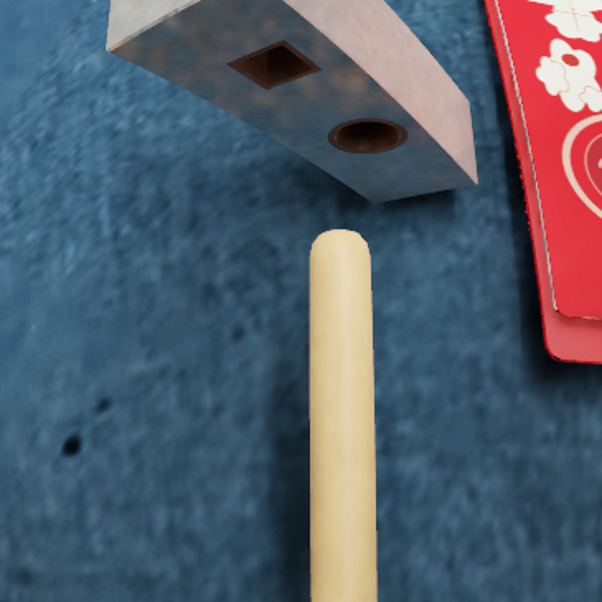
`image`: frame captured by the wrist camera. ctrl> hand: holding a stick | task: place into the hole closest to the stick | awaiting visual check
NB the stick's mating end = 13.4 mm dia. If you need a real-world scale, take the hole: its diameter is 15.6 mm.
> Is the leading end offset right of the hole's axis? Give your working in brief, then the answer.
Leading end at [339, 232], hole at [367, 136]
Gap along the axis ≈ 30.1 mm
Pushed straight in, it lands at [333, 121]
Its miss has a component of 32.9 px left
Scale that way ≈ 4.27 px/mm
Offset = 32.9 / 4.27 = 7.7 mm
Final answer: No
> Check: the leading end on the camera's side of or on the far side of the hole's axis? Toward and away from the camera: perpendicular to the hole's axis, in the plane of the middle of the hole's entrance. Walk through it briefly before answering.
Leading end at [339, 232], hole at [367, 136]
Gap along the axis ≈ 30.1 mm
Pushed straight in, it lands at [333, 121]
Its miss has a component of 17.1 px towards the camera
Scale that way ≈ 1.93 px/mm
Offset = 17.1 / 1.93 = 8.9 mm
Final answer: Camera's side
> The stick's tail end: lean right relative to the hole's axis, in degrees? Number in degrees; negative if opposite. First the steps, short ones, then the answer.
Leading end at [339, 232]
50 mm back along its center line: [342, 450]
If it were straight, that would be at [348, 450]
The difference has a component of 5.9 px left
At about 4.66 px/mm, that's 5.9 / 4.66 = 1.3 mm
Its tail end leans asin(1.3 / 50) = 1° that way, so its leading end points right
Final answer: -1
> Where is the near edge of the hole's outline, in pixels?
[367, 121]
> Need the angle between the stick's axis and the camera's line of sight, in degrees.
68°
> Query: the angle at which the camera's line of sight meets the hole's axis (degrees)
61°
